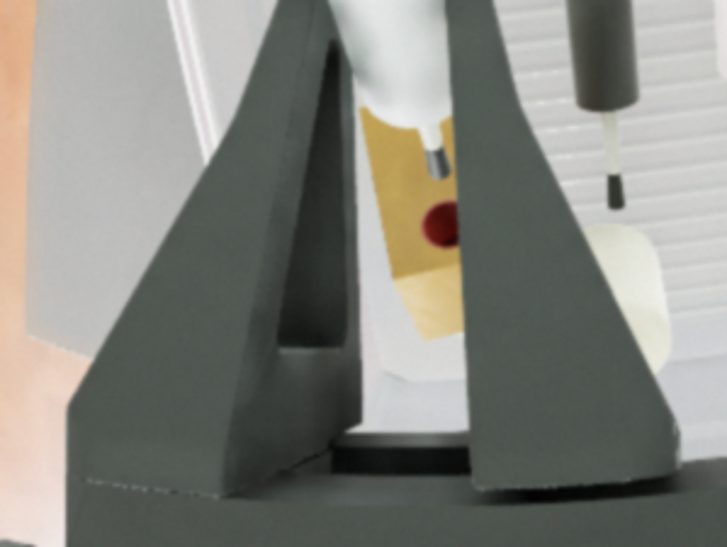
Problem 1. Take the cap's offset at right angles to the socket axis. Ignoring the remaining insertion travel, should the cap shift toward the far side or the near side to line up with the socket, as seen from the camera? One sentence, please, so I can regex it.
It should shift toward the near side.
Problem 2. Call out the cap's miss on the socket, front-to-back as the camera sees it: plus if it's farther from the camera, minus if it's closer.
+2 mm
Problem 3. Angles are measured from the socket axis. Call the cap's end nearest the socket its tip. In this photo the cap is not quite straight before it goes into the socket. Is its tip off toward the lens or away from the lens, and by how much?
Away from the lens, 2°
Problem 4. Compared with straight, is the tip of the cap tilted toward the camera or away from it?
The tip is tilted 2° away from the camera.
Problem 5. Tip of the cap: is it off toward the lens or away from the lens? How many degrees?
Away from the lens, 2°
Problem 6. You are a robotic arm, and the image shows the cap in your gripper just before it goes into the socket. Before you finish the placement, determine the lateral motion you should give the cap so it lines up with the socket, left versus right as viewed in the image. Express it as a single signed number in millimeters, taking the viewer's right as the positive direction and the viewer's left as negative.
-2 mm
